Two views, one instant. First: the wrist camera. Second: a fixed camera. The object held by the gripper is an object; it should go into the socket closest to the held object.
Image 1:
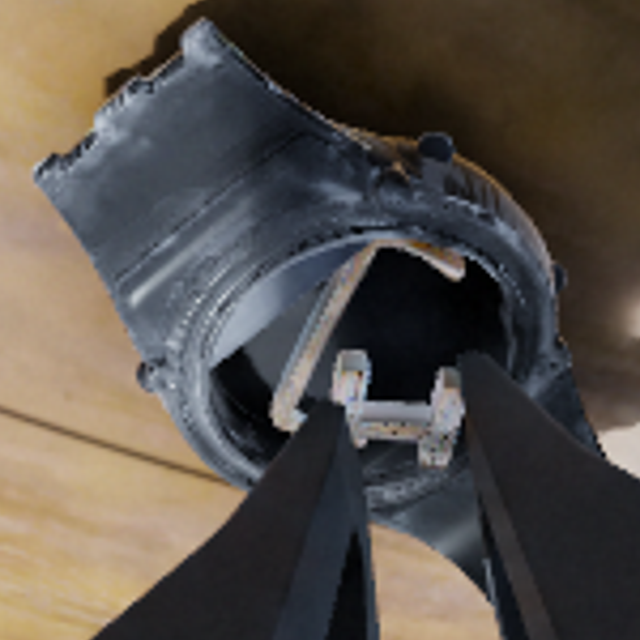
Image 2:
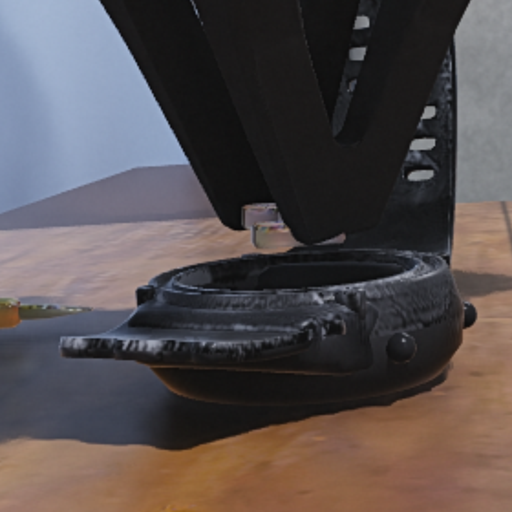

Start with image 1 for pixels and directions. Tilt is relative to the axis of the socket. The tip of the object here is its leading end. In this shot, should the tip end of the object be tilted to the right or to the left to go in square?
It should be tilted to the left.
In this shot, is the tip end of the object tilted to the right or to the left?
It's tilted to the right.
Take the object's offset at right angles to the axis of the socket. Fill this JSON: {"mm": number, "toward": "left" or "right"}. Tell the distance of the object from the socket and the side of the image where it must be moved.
{"mm": 1.7, "toward": "left"}
